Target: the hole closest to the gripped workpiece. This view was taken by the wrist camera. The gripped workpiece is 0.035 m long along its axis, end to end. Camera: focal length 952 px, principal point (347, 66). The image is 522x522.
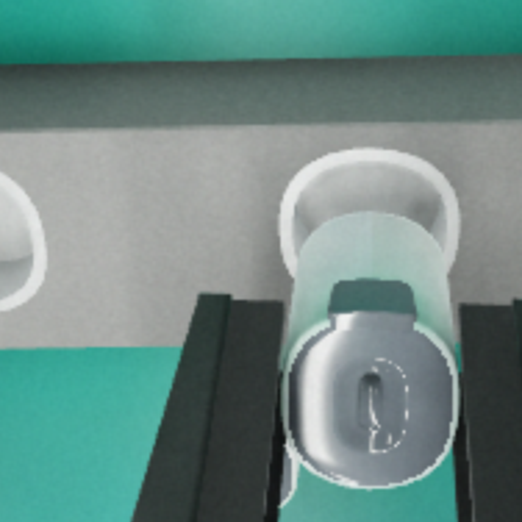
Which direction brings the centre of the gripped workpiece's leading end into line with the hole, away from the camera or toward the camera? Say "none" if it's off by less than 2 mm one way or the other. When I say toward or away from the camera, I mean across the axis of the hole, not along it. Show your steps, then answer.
Leading end at (370, 289), hole at (369, 232)
Gap along the axis ≈ 10.3 mm
Pushed straight in, it lands at (370, 253)
Its miss has a component of 21.1 px away from the camera
Scale that way ≈ 4.32 px/mm
Offset = 21.1 / 4.32 = 4.9 mm
Answer: Toward
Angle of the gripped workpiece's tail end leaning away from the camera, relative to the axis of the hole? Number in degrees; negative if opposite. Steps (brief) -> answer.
If it were straight, the gripped workpiece would be seen about 40° from end-on
It's seen about 28° from end-on
Its tail end leans 40 - 28 = 12° toward the camera, so its leading end points away from the camera
Answer: -12
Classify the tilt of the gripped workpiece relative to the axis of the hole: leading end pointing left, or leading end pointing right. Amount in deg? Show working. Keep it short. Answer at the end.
Leading end at (370, 289)
30 mm back along its center line: (370, 384)
If it were straight, that would be at (372, 419)
The difference has a component of 2.0 px left
At about 6.67 px/mm, that's 2.0 / 6.67 = 0.3 mm
Its tail end leans asin(0.3 / 30) = 1° that way, so its leading end points right
Answer: Right, 1°
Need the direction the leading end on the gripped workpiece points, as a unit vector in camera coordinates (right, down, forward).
[0.03, -0.25, 0.97]
